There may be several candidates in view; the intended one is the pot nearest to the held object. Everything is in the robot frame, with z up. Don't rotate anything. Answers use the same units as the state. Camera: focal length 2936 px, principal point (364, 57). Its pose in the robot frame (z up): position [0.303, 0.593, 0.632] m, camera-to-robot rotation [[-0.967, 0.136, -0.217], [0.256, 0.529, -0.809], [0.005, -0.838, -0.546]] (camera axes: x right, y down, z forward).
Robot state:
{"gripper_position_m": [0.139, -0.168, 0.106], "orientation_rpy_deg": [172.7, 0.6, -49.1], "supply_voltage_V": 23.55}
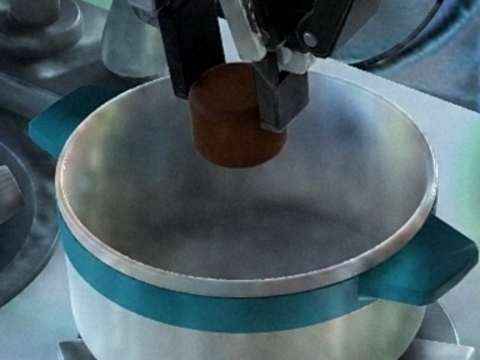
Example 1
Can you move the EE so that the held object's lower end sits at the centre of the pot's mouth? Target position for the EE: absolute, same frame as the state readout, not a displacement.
[0.138, -0.168, 0.096]
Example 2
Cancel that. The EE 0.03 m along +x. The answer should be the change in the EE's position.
[0.030, 0.000, 0.000]
